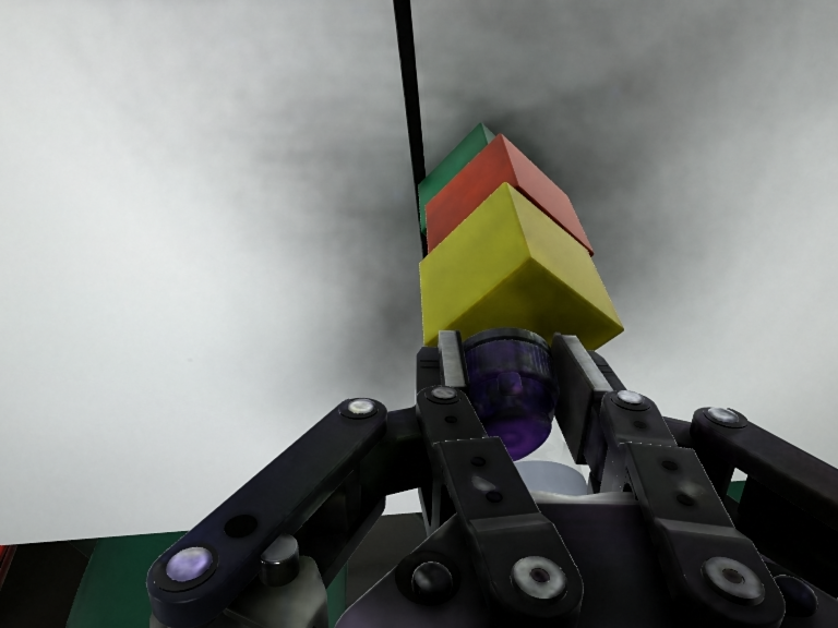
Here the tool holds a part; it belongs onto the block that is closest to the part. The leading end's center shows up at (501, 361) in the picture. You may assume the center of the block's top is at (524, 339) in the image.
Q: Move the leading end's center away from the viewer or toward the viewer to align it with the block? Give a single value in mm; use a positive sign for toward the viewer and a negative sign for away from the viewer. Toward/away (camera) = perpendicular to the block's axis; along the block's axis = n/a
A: -7.3
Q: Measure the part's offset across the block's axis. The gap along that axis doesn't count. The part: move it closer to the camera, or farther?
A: Farther
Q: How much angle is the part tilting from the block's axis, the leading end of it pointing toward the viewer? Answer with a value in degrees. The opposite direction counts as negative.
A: 1
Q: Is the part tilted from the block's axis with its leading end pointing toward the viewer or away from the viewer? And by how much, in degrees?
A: 1° toward
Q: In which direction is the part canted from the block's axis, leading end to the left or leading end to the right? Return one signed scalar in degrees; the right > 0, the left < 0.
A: 3
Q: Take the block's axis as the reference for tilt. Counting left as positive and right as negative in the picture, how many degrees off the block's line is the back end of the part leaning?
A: 3°
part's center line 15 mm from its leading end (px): (506, 399)
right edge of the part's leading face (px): (552, 353)
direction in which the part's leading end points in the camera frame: [0.01, -0.69, 0.73]
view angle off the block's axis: 46°
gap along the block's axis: 14.6 mm
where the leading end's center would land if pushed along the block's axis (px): (495, 330)
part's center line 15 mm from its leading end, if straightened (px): (509, 398)
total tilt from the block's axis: 3°
